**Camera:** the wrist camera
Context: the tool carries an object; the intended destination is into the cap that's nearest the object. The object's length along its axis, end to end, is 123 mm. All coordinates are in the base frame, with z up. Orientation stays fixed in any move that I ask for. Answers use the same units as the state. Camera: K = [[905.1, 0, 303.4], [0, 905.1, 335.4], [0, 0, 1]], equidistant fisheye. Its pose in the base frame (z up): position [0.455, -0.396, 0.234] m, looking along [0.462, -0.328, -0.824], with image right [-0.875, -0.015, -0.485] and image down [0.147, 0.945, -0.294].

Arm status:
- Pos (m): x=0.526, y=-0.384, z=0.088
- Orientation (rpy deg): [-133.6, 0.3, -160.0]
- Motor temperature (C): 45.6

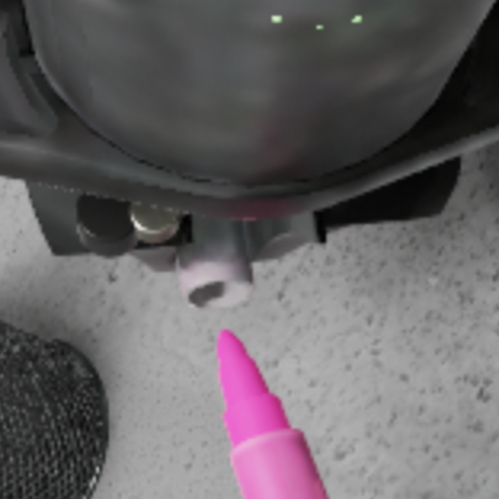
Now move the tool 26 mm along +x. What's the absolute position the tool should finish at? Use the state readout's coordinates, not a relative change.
x=0.552, y=-0.384, z=0.088
